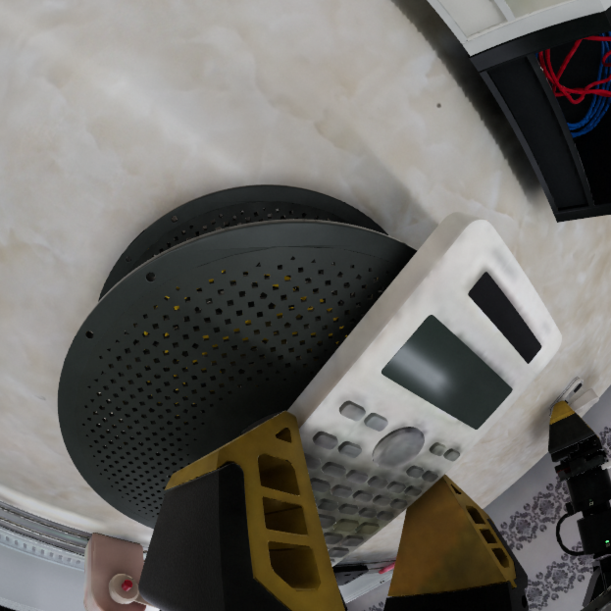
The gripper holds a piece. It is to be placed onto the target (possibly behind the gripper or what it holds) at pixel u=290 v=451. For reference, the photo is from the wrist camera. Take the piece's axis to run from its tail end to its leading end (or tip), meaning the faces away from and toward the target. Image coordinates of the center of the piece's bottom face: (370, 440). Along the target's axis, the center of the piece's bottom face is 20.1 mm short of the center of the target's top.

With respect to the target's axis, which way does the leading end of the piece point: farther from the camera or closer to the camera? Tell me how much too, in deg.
Farther, 6°
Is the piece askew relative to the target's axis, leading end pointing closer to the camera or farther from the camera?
Farther
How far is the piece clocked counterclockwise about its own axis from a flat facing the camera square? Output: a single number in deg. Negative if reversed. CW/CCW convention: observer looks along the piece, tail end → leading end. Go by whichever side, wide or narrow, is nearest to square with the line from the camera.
27
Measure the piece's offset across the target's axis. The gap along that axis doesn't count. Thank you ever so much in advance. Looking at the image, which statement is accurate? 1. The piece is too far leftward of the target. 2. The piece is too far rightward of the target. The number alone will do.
2
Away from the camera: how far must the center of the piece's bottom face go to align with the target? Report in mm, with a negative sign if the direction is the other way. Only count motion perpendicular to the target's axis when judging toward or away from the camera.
14.8
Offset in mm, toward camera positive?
14.8 mm
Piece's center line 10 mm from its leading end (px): (381, 458)
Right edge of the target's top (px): (481, 369)
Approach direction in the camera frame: [-0.37, -0.53, 0.76]
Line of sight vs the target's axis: 54°
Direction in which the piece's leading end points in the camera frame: [-0.35, -0.44, 0.83]
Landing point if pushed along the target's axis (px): (352, 404)
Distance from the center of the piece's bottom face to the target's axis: 35.4 mm
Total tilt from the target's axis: 6°
